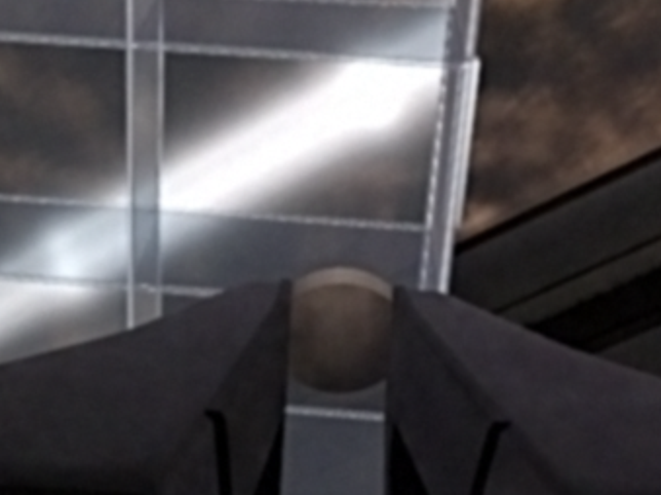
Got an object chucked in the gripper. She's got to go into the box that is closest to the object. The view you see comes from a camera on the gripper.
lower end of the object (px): (339, 316)
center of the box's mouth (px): (289, 181)
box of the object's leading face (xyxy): [273, 261, 405, 369]
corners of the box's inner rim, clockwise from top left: (133, 48), (462, 69), (435, 304), (133, 282)
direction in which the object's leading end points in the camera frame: [0.04, -0.57, 0.82]
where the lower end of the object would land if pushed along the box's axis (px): (343, 263)
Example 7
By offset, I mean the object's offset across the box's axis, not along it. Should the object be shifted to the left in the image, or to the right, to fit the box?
It should be shifted to the left.
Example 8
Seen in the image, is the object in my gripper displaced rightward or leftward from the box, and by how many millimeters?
Rightward, 6.1 mm
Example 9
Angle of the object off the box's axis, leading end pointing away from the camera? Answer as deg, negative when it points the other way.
-6.7
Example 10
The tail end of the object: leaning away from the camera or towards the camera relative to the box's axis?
away
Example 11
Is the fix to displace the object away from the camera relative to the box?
No
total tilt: 7.6 deg
